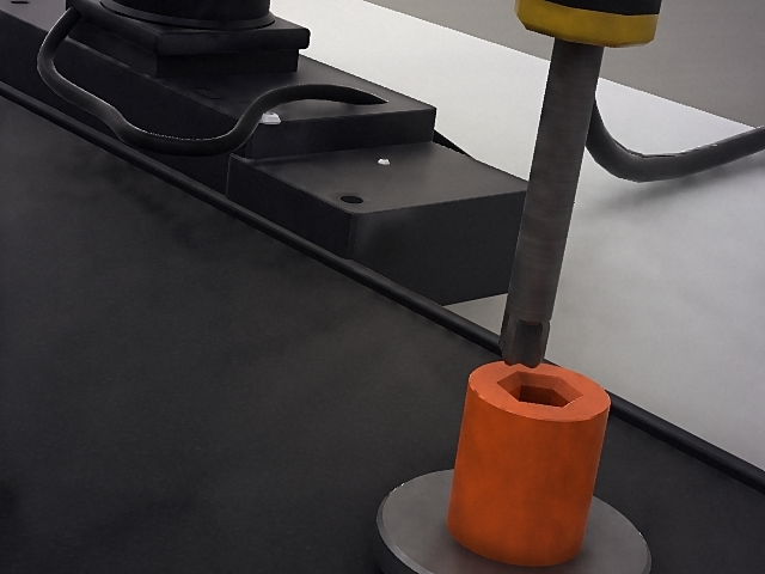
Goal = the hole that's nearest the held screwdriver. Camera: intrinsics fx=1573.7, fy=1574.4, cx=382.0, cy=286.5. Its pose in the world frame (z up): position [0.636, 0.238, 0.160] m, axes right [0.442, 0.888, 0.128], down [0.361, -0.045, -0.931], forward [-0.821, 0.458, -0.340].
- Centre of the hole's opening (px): x=539, y=388
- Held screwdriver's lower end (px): x=519, y=361
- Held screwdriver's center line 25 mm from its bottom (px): x=542, y=239
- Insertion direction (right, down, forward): [-0.13, 0.93, 0.34]
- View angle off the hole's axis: 67.3 degrees
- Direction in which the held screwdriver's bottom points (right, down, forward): [-0.15, 0.93, 0.33]
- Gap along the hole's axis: 6.5 mm
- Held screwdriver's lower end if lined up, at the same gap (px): x=545, y=358
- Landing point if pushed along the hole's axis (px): x=513, y=392

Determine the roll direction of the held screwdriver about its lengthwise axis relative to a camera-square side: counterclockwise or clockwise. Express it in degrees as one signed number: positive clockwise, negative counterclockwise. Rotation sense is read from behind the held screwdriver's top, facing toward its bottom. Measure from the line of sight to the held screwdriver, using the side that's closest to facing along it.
-10.5

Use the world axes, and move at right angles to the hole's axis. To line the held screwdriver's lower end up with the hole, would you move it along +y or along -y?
+y

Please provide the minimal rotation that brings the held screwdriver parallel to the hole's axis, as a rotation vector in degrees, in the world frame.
[1, 0, 0]

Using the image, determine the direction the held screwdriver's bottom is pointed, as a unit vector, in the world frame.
[0.00, -0.02, -1.00]

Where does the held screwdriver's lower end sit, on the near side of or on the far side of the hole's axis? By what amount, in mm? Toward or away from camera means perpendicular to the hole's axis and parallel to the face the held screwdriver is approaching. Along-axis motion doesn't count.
4.2 mm to the near side

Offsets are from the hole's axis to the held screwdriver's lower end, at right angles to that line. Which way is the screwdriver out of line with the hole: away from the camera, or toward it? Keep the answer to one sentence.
It is out of line toward the camera.

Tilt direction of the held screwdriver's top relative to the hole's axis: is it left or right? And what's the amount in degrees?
0.9 degrees right

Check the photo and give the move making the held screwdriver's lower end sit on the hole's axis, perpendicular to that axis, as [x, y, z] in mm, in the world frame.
[-0.6, 6.4, 0.0]

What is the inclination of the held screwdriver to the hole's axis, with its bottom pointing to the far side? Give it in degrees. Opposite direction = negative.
-0.9
